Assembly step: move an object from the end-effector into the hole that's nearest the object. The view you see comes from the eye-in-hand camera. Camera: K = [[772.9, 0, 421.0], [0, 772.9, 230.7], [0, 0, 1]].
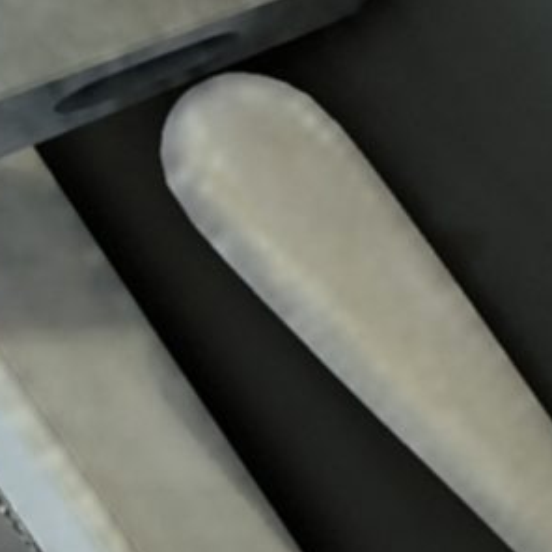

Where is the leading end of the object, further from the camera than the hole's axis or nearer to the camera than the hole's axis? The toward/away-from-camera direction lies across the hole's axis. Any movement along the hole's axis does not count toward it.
further

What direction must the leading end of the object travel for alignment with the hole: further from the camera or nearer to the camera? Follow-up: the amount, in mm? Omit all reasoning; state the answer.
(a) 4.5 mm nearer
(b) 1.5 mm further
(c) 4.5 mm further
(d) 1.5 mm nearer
a

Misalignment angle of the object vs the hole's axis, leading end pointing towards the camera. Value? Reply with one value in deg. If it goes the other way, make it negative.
-2

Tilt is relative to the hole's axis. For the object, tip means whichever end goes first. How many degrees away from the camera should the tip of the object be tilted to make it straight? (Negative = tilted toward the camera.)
-2°

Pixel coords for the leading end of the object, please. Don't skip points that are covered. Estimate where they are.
(199, 85)

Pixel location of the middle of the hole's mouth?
(155, 70)

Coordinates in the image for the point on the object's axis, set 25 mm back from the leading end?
(347, 261)

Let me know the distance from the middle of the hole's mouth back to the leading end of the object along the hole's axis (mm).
2.3

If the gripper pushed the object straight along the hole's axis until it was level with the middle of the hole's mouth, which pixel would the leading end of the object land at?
(187, 68)

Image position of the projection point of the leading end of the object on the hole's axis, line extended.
(167, 88)
